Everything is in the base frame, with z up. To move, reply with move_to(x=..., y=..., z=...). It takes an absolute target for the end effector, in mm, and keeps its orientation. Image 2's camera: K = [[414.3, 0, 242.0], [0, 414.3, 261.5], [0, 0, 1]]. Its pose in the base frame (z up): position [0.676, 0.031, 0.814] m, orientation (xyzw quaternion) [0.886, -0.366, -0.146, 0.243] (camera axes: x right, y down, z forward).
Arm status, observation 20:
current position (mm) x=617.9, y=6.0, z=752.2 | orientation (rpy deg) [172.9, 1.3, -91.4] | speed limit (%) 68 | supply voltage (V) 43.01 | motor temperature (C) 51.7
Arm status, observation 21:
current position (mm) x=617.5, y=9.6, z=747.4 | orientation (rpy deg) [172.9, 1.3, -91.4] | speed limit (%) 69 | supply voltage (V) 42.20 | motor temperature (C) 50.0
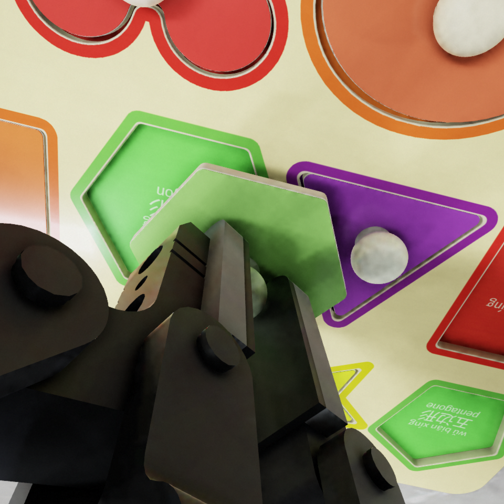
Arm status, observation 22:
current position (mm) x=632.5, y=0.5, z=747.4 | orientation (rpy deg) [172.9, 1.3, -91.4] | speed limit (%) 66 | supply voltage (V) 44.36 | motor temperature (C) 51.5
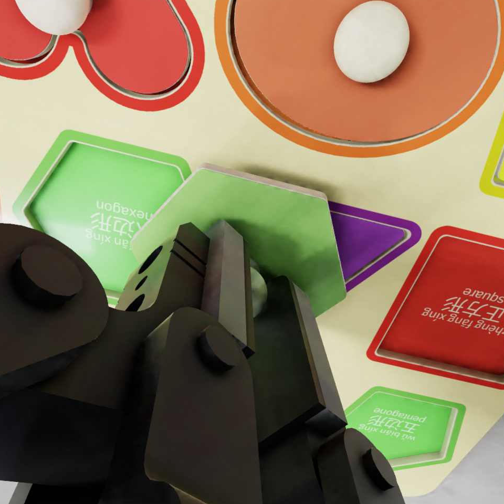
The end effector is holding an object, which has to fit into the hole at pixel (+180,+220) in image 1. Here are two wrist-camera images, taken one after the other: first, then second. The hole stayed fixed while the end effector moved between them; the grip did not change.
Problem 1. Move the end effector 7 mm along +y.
move_to(x=632.5, y=7.5, z=747.4)
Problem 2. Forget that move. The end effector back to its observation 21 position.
move_to(x=617.5, y=9.6, z=747.4)
